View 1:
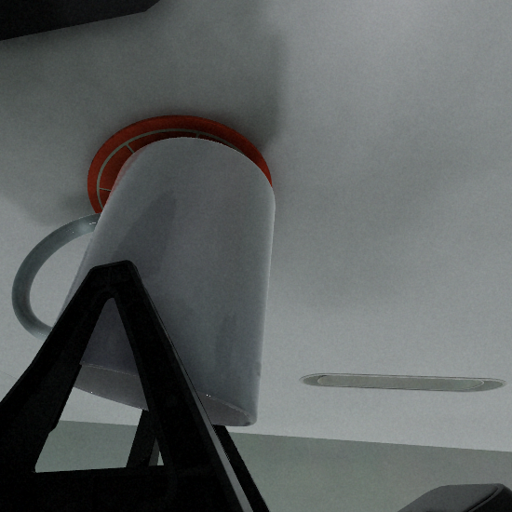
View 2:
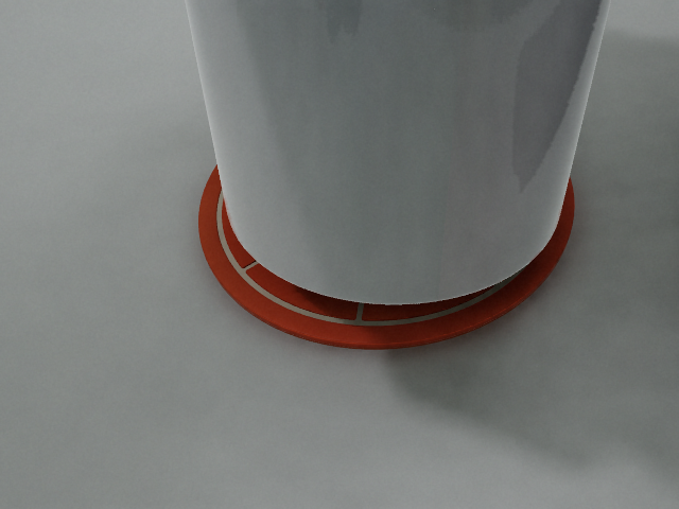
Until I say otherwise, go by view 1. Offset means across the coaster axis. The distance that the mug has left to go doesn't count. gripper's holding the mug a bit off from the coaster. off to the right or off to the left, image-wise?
to the right
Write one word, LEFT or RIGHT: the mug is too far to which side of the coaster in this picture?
RIGHT
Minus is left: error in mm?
8 mm
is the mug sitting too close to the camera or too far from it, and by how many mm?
too close to the camera, 11 mm
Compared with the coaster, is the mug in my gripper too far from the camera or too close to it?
It's too close to the camera.
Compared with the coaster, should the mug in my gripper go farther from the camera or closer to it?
It should go farther from the camera.
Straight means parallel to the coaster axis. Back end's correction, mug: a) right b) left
a
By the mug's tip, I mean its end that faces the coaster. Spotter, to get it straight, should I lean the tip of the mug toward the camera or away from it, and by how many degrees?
Away from the camera, 3°
